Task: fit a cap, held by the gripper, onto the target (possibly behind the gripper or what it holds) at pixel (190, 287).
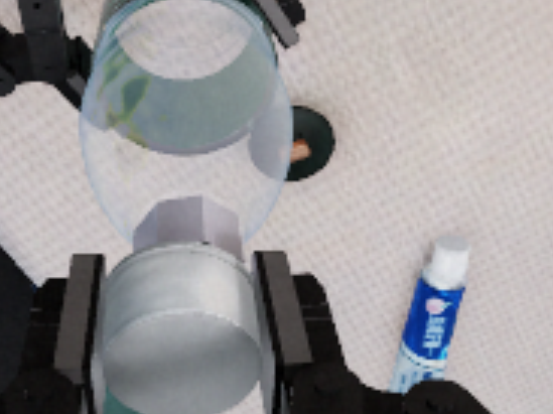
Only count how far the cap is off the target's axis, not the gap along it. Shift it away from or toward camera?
Away

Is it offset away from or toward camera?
Toward

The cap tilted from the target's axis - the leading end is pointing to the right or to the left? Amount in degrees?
0 degrees
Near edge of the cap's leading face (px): [177, 239]
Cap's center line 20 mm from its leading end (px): [182, 366]
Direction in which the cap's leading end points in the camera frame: [-0.06, -0.37, 0.93]
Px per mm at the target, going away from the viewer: 3.4
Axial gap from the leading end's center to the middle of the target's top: 6.5 mm
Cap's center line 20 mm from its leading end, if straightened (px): [181, 366]
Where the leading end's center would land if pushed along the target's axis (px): [179, 282]
